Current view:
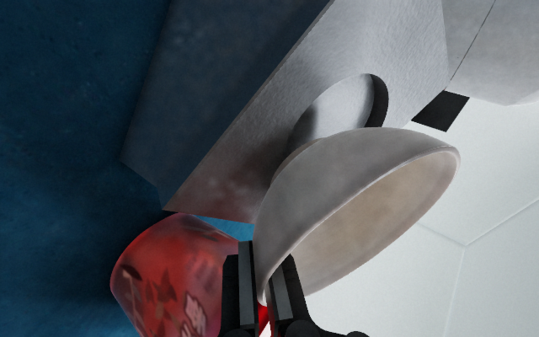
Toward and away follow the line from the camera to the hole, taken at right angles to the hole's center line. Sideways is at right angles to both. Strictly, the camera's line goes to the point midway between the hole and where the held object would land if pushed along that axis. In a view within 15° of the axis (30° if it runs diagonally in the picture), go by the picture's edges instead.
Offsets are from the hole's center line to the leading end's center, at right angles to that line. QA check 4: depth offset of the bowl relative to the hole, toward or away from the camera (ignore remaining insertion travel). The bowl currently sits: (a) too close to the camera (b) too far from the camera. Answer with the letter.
b
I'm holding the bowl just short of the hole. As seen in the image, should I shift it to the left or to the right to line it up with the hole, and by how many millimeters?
To the right, 29 mm
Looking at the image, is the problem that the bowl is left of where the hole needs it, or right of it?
It's left of it.
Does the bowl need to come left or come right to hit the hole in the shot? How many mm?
Right, 29 mm
